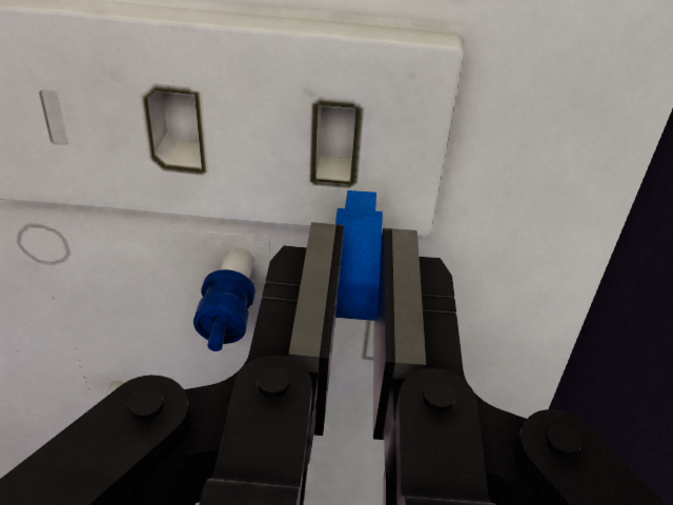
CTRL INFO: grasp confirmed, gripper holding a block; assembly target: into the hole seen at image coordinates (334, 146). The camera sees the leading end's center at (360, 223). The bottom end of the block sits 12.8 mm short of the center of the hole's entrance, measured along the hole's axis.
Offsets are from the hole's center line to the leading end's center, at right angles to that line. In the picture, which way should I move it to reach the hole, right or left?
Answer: left
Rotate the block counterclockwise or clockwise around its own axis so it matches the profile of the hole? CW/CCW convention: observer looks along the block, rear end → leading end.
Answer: Clockwise
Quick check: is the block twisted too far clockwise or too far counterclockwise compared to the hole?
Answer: counterclockwise
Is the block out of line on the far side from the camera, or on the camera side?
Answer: On the far side from the camera, 11.4 mm.
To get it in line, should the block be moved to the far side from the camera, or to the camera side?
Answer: To the camera side, 11.4 mm.
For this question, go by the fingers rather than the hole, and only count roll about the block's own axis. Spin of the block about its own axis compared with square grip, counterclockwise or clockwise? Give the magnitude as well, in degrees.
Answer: 3° counterclockwise
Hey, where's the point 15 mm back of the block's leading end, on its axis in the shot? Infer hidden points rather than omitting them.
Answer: (357, 266)
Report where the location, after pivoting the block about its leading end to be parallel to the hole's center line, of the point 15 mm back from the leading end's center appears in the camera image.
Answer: (357, 267)
